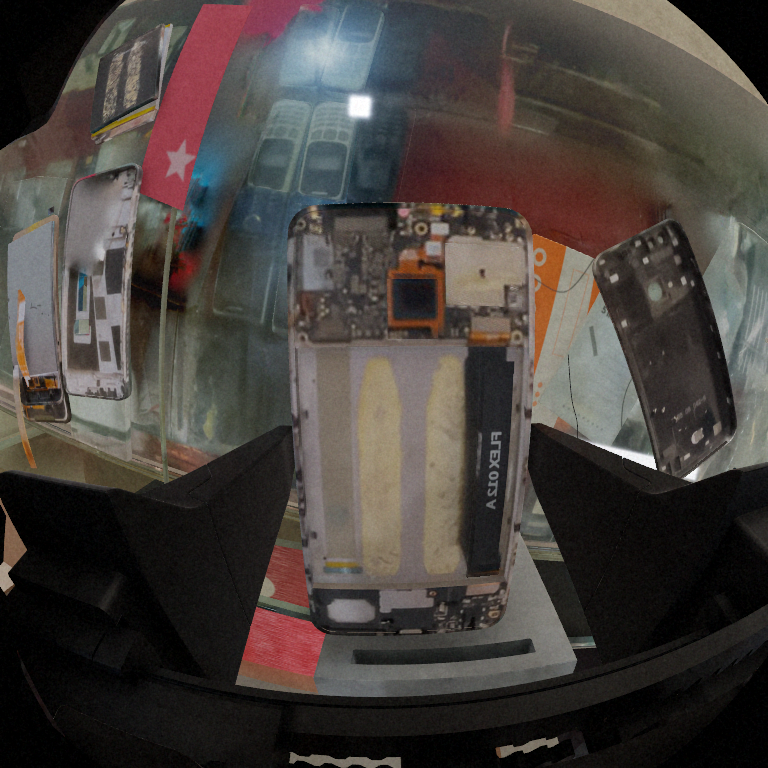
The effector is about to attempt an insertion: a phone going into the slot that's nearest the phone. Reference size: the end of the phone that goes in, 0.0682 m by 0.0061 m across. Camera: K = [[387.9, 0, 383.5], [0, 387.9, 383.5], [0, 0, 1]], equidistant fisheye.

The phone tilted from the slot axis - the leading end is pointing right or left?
Left
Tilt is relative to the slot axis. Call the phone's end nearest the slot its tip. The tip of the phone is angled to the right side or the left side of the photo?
It is angled to the left side.
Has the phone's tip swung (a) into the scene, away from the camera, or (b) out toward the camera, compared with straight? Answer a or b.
b
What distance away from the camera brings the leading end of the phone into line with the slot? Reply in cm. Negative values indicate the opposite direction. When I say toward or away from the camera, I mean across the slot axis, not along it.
-0.03
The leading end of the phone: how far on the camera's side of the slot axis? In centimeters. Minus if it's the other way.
-0.03
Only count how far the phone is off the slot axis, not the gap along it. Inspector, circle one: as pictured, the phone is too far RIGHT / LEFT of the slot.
Left
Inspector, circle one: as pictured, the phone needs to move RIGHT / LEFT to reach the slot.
Right
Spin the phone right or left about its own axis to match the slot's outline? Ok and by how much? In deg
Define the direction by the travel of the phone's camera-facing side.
4° left
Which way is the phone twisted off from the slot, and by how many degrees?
Counterclockwise, 4°
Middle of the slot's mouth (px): [443, 655]
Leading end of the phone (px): [408, 630]
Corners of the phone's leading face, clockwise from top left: [324, 624], [489, 618], [492, 628], [322, 635]
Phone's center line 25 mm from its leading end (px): [409, 577]
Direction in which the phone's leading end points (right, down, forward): [0.01, 0.99, 0.13]
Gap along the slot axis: 1.56 cm
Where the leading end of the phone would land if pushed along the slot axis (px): [410, 656]
